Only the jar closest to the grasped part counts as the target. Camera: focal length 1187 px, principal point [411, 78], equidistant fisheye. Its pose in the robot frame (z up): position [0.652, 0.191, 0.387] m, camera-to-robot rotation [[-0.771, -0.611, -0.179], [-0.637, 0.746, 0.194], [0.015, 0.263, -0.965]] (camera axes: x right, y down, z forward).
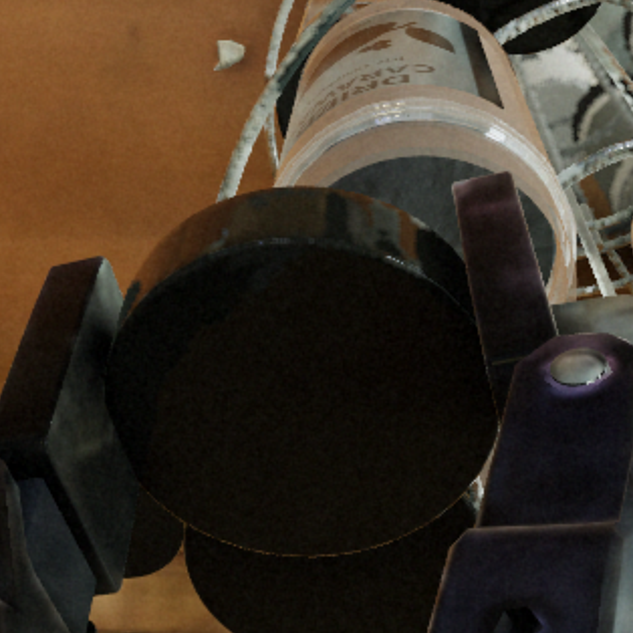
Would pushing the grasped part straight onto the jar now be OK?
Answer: No. Swing the grasped part's rear end 2.7° to the left and 5.5° toward the viewer, pivoting on its leading end. Move the grasped part 1.39 cm to the right and 0.21 cm toward the viewer. Then guide it straight on.
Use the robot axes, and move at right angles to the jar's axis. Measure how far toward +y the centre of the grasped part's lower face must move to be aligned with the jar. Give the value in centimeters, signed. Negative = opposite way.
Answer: -0.99
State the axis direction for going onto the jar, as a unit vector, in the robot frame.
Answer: [0.00, 0.00, -1.00]
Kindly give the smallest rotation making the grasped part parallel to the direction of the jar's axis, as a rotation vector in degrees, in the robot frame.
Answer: [3, 5, 0]
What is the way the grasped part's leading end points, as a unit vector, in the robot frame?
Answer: [0.10, -0.05, -0.99]
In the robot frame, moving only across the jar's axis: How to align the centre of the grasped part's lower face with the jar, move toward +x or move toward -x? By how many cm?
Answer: 0.99 cm -x
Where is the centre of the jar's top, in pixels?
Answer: [421, 296]
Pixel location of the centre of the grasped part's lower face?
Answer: [304, 352]
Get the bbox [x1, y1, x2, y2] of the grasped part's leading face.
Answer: [119, 185, 491, 492]
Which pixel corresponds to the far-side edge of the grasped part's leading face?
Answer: [302, 493]
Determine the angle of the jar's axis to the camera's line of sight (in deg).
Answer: 25.8
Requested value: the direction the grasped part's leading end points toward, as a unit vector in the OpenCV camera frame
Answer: [-0.06, -0.36, 0.93]
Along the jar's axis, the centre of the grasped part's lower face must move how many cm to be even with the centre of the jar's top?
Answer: 1.26 cm
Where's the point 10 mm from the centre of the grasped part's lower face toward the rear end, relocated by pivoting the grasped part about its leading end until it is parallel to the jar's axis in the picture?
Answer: [298, 395]
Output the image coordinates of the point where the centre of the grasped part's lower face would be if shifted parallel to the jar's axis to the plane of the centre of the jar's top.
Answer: [311, 305]
